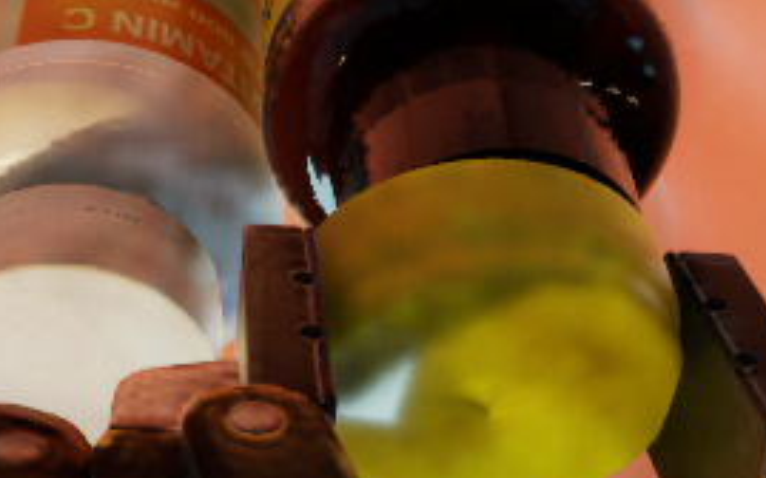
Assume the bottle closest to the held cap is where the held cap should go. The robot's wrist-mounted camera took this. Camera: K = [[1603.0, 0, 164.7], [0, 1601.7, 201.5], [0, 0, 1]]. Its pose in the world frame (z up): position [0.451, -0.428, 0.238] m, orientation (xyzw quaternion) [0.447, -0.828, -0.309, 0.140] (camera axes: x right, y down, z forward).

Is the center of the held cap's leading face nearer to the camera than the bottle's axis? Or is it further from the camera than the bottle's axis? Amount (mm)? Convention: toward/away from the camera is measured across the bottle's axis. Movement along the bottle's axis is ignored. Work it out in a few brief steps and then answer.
Leading end at (471, 297), bottle at (494, 268)
Gap along the axis ≈ 3.2 mm
Pushed straight on, it lands at (468, 277)
Its miss has a component of 5.1 px further from the camera
Scale that way ≈ 6.82 px/mm
Offset = 5.1 / 6.82 = 0.7 mm
Final answer: 0.7 mm further

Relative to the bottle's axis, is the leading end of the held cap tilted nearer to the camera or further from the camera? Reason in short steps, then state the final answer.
If it were straight, the held cap would be seen about 43° from end-on
It's seen about 48° from end-on
Its tail end leans 48 - 43 = 5° further from the camera, so its leading end points nearer to the camera
Final answer: Nearer

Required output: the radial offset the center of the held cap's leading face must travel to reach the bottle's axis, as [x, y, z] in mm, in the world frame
[-0.3, -2.9, 0.0]

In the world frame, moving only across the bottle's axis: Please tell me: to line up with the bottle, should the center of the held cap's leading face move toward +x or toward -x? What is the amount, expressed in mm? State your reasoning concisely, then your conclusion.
Move to the right ≈ 2.8 mm, along [-0.35, -0.94, 0.00]
Move further from the camera ≈ -0.7 mm, along [-0.94, 0.35, 0.00]
x: 2.8 × -0.35 + -0.7 × -0.94 = -0.3 mm
Final answer: 0.3 mm -x

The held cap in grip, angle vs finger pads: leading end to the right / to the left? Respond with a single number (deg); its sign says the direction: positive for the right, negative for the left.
-1

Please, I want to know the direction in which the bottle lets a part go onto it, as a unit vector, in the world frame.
[0.00, 0.00, -1.00]
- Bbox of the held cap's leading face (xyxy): [284, 158, 662, 415]
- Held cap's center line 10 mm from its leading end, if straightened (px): (481, 364)
